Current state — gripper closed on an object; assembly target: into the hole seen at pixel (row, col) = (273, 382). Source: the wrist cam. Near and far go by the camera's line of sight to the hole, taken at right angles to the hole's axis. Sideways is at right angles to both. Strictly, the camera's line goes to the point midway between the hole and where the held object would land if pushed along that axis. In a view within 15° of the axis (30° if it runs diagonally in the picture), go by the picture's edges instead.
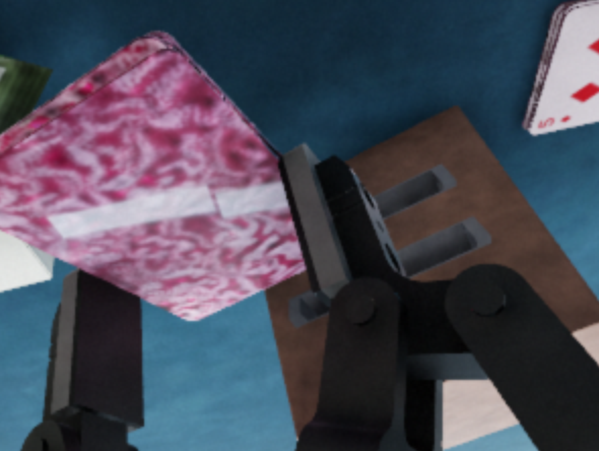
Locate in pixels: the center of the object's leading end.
(269, 277)

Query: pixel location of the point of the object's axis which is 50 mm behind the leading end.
(165, 206)

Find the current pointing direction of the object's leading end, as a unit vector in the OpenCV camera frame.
[0.51, 0.46, 0.73]

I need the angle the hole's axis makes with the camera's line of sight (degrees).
32 deg

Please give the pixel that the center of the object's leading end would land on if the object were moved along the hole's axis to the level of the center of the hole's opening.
(316, 323)

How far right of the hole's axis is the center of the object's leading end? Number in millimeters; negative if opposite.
-28.3

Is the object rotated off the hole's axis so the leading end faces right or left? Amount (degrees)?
right, 5 deg

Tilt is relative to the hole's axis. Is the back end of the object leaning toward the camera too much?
Yes

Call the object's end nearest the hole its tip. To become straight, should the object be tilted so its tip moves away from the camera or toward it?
It should be tilted so its tip moves toward the camera.
